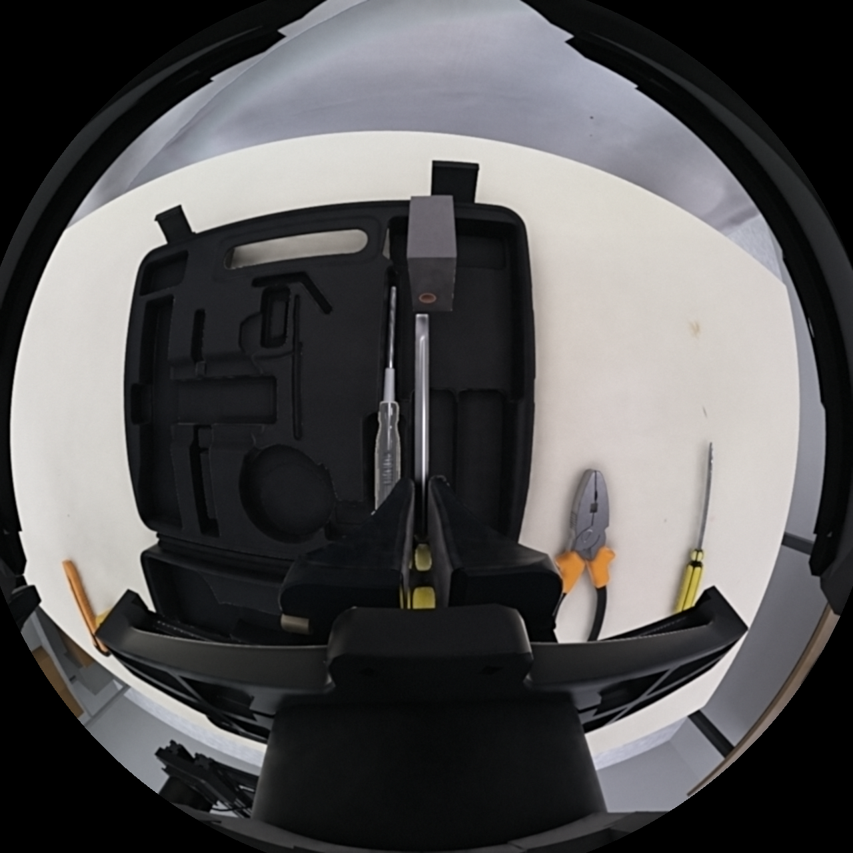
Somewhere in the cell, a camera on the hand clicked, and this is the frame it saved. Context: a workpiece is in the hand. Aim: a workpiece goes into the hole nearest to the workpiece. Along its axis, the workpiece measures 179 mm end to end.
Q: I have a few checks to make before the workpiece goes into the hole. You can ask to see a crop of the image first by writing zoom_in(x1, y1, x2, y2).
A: zoom_in(350, 280, 470, 400)
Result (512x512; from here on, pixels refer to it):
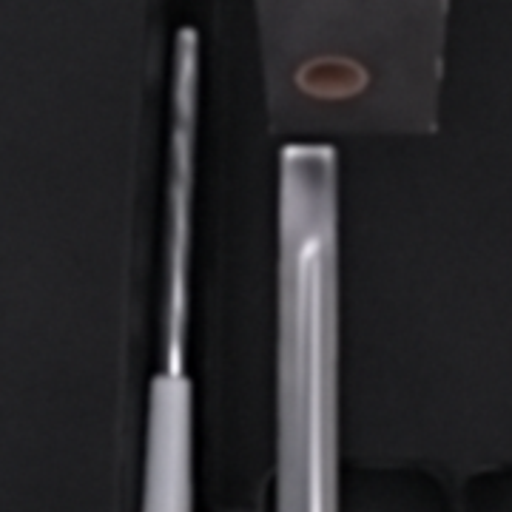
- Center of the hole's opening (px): (331, 78)
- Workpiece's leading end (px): (308, 150)
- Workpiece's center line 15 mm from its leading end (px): (307, 299)
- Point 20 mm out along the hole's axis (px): (330, 265)
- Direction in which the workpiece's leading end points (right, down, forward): [0.00, -1.00, 0.03]
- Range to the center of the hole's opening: 12.8 cm
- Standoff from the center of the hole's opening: 4.6 mm
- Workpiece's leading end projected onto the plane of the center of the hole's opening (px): (309, 111)
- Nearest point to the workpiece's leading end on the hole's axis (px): (331, 118)

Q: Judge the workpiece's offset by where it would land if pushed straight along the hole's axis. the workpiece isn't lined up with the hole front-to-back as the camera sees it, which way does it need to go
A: forward, toward the camera

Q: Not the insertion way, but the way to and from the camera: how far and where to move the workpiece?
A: 5.8 mm closer to the camera

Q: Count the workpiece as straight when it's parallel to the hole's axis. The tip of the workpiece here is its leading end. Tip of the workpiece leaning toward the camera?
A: Yes
